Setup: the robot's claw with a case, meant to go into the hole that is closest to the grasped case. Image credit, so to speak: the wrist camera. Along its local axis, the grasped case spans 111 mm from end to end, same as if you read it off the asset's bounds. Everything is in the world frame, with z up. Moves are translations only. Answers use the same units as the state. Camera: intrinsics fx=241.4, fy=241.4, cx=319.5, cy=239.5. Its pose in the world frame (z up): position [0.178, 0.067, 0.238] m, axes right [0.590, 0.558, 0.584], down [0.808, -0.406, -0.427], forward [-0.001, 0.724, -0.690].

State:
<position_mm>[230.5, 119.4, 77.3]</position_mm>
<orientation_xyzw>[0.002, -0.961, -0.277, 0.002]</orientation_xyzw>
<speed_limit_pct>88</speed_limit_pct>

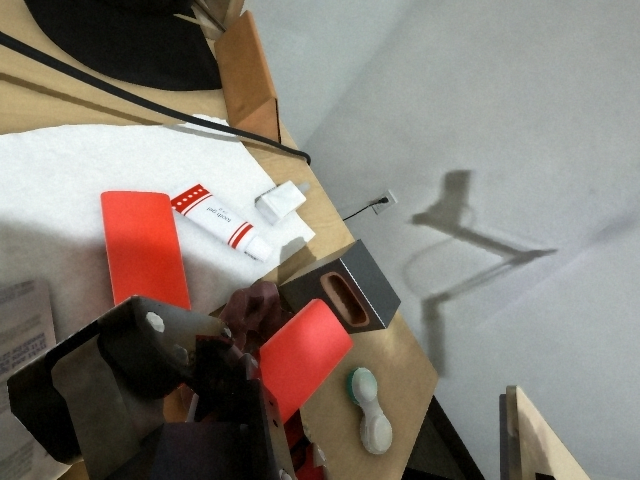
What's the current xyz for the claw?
[230.5, 119.4, 77.3]
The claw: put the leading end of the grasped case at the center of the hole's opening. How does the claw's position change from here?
[-4.1, 19.9, 1.5]
